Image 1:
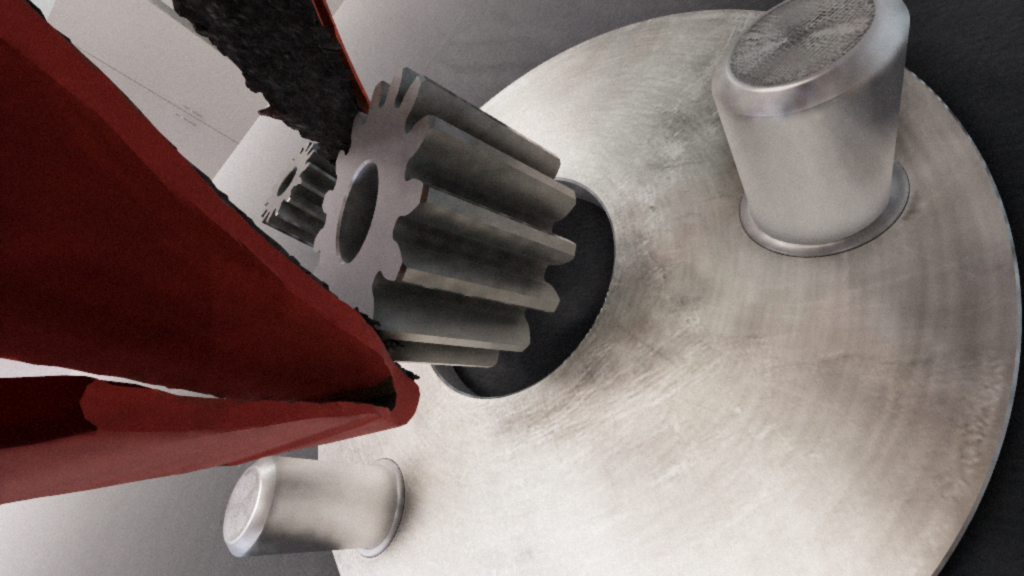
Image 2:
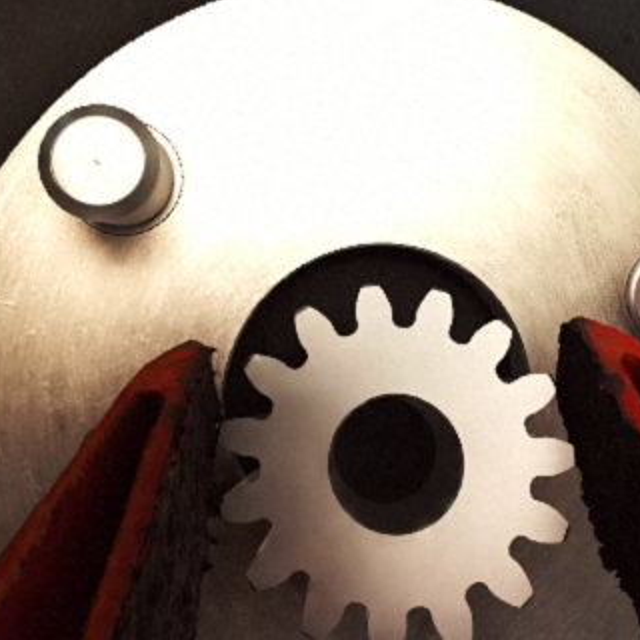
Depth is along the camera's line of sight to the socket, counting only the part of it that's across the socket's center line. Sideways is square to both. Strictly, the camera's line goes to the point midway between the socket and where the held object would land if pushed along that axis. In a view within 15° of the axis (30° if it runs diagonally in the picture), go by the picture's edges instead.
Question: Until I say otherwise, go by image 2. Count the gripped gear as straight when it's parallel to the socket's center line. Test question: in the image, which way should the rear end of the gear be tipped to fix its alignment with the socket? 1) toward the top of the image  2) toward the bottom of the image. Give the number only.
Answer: 2
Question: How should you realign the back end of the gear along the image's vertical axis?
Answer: Tilt it down
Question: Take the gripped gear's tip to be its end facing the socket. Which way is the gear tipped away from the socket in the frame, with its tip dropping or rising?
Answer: dropping
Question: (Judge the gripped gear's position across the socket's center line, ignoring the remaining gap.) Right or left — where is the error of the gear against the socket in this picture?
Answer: Left
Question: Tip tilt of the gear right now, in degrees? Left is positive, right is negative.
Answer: -8.9°
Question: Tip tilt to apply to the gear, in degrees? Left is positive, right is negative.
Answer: +8.9°
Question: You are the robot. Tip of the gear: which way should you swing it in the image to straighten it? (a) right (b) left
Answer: b
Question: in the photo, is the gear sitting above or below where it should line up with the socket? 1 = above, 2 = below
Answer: 2
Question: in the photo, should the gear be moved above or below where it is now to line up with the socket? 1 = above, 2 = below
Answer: 1
